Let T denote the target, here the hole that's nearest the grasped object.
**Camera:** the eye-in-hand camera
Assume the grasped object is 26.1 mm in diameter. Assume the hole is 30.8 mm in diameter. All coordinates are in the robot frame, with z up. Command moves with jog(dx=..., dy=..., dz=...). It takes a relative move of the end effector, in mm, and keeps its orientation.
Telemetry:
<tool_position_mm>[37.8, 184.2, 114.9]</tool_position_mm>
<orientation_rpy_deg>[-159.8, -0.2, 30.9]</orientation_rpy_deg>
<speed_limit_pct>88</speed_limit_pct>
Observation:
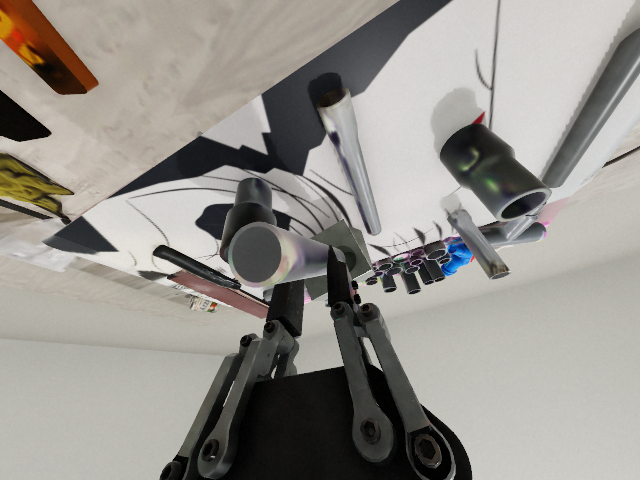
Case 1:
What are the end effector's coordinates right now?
[37.8, 184.2, 114.9]
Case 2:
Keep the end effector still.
jog(dx=0.0, dy=0.0, dz=0.0)
